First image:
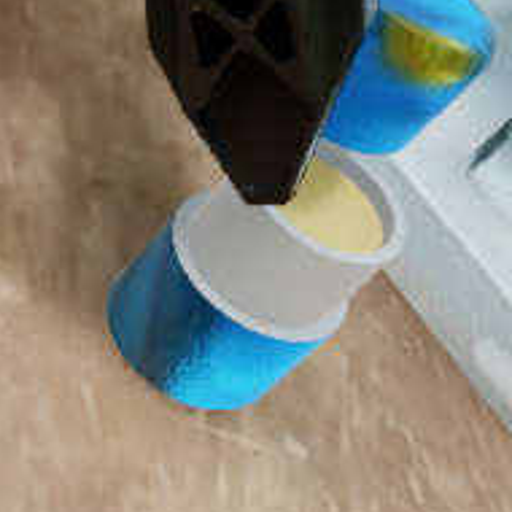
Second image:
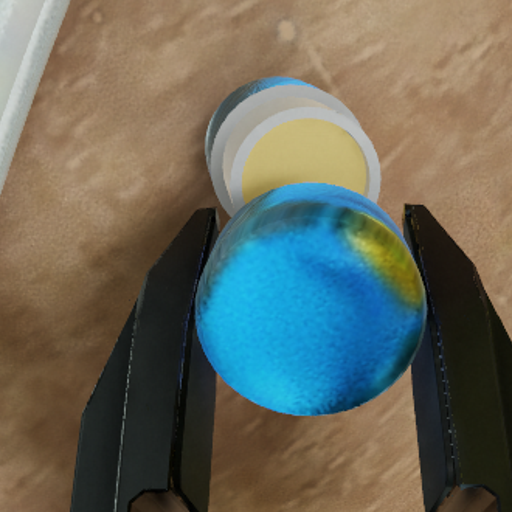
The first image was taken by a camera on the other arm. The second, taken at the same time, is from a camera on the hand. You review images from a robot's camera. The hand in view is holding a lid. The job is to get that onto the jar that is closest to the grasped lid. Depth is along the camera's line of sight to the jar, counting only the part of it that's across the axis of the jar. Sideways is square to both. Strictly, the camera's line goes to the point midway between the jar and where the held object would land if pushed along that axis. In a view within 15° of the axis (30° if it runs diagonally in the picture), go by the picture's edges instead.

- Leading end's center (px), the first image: (311, 81)
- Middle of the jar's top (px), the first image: (328, 196)
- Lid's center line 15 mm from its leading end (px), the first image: (387, 3)
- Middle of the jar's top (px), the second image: (306, 182)
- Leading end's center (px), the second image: (310, 279)
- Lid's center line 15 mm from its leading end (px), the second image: (310, 311)
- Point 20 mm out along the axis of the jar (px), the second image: (331, 210)
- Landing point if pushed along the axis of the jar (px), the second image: (297, 257)
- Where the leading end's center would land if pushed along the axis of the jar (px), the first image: (262, 135)
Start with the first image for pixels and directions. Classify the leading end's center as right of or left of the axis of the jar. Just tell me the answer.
Left
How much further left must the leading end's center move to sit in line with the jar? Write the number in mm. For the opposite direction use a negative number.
-13.7
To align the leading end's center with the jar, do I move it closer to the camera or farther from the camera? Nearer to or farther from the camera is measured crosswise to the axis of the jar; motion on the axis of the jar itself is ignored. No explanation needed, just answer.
Closer
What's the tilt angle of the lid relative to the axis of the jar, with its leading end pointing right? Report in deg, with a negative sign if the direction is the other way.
-1.6
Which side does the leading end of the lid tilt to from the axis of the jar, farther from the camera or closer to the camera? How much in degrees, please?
Closer, 11.0°
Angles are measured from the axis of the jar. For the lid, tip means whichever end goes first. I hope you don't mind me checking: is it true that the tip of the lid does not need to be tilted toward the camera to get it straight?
Yes
